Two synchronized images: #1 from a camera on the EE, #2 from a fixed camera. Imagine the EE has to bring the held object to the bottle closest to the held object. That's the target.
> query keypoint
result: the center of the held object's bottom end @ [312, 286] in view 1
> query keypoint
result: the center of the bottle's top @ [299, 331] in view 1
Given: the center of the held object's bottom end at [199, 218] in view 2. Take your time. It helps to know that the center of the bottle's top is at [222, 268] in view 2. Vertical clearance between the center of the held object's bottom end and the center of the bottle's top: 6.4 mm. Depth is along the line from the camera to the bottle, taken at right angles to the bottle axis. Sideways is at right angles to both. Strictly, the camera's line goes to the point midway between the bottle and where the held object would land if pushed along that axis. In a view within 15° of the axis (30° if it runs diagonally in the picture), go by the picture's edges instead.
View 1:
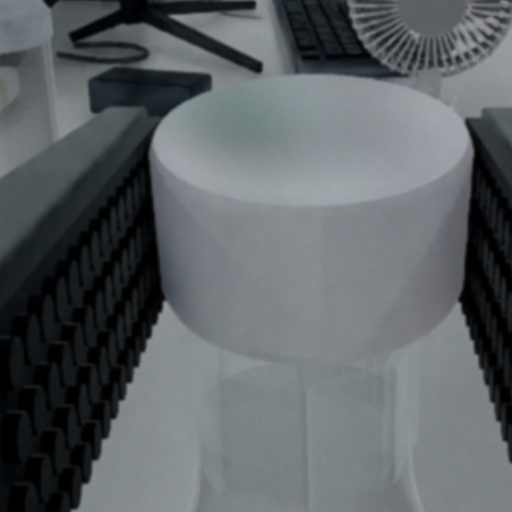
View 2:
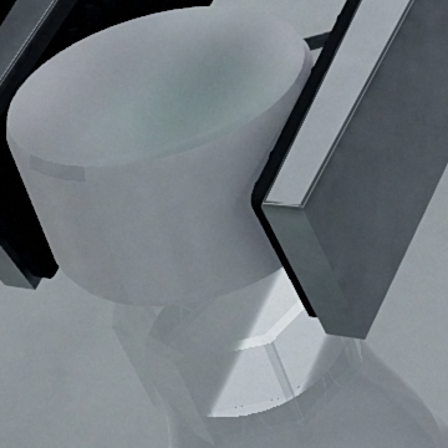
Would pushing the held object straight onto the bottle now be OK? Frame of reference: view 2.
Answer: No. Tilt the held object's tail end 5° left and 6° towards the camera, pivoting on its lower end. Move the held object 2 mm towards the camera. Then slide it straight on.
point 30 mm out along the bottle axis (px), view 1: [294, 72]
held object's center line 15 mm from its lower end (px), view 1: [311, 163]
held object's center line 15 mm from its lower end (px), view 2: [164, 107]
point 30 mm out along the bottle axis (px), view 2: [134, 64]
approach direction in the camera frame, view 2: [0.23, 0.70, 0.67]
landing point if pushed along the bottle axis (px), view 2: [216, 256]
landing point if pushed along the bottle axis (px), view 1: [313, 337]
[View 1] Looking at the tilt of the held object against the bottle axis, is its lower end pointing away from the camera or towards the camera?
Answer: away
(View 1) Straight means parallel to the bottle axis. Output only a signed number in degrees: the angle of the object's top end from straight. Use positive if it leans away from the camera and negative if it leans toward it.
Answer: -7
